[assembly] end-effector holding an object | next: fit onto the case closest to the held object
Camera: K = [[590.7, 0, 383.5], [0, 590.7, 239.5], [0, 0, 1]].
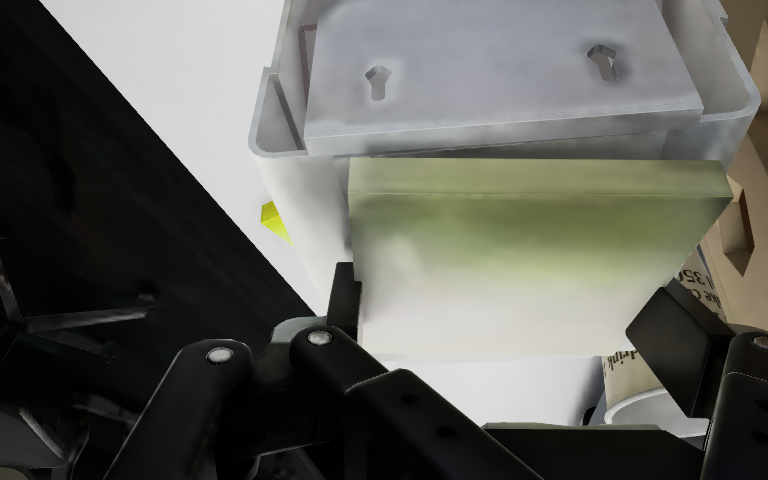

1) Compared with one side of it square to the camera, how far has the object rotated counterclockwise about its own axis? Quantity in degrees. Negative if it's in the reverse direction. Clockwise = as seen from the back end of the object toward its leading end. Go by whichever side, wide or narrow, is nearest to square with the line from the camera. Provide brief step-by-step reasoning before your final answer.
Across its leading end, its midline runs from (356, 257) to (652, 260)
Square to the camera, that would run from (360, 274) to (661, 241)
So it's rolled about 13° clockwise
Final answer: -13

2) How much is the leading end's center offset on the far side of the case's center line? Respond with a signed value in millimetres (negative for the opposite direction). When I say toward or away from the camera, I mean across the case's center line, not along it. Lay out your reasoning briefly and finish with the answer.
Leading end at (503, 258), case at (503, 277)
Gap along the axis ≈ 4.8 mm
Pushed straight on, it lands at (502, 243)
Its miss has a component of 33.3 px toward the camera
Scale that way ≈ 1.95 px/mm
Offset = 33.3 / 1.95 = 17.1 mm
Final answer: -17.1

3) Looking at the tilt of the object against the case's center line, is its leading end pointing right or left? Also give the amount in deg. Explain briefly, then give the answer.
Leading end at (503, 258)
10 mm back along its center line: (507, 291)
If it were straight, that would be at (507, 291)
The difference has a component of 0.0 px left
At about 4.03 px/mm, that's 0.0 / 4.03 = 0.0 mm
Its back end leans asin(0.0 / 10) = 0° that way
Final answer: 0°

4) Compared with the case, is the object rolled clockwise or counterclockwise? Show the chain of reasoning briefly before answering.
Across its leading end, its midline runs from (356, 257) to (652, 260)
Matched to the case, that would run from (358, 268) to (658, 248)
So it's rolled about 8° clockwise
Final answer: clockwise
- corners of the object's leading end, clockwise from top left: (348, 156), (719, 160), (608, 327), (361, 324)
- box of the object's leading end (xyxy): [348, 156, 719, 327]
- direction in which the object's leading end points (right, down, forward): [0.02, -0.82, 0.58]
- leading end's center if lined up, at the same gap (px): (504, 291)
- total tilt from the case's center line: 0°
